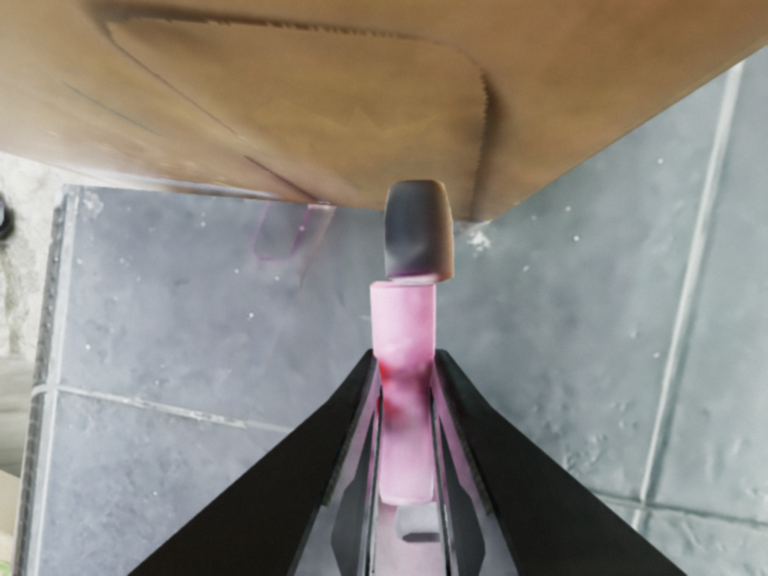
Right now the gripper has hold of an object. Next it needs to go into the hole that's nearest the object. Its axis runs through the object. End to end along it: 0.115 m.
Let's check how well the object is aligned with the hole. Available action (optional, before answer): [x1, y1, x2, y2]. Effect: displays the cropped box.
[220, 266, 530, 576]
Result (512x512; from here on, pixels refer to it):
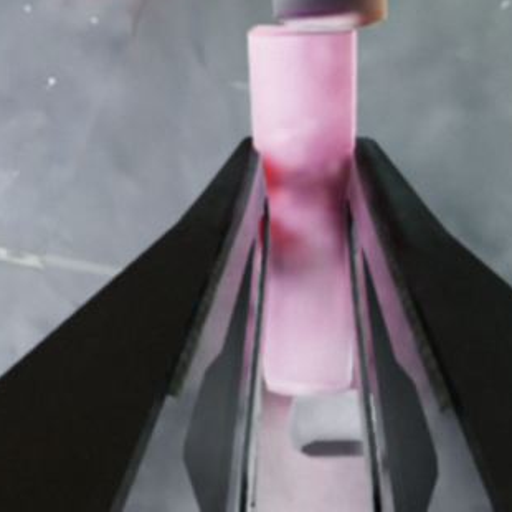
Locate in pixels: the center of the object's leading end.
(307, 374)
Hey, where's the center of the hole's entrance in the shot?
(335, 421)
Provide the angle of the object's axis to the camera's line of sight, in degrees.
38
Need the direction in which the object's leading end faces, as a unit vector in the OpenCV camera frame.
[0.04, 0.96, 0.29]
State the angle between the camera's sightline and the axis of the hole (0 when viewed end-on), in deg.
21
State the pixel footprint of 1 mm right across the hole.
4.4
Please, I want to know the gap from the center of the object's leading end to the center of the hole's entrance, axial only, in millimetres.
5.4
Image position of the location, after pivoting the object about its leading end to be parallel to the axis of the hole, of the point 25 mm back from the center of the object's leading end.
(298, 314)
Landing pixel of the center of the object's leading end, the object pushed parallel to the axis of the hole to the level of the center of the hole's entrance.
(309, 385)
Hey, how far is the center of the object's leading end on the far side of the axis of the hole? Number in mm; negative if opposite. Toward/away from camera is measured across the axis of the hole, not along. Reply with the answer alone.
7.9
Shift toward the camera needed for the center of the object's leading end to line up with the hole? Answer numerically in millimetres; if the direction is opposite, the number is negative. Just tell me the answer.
7.9
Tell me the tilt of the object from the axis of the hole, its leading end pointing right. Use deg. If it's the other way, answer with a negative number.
-5
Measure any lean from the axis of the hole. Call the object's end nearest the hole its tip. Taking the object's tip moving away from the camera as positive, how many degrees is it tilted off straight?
-13°
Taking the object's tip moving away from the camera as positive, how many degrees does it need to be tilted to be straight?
13°
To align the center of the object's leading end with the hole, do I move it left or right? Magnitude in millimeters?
5.0 mm right
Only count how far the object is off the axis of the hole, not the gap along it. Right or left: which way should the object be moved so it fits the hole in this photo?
right
